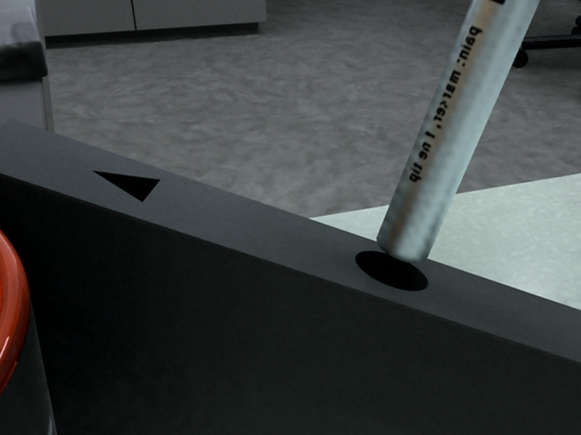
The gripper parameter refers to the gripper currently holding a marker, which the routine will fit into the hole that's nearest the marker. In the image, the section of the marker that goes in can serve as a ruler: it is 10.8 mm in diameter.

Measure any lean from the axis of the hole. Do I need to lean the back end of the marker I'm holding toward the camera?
Yes.
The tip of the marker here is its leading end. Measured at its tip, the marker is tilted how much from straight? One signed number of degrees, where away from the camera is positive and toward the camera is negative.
-3°
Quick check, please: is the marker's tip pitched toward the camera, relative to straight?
Yes
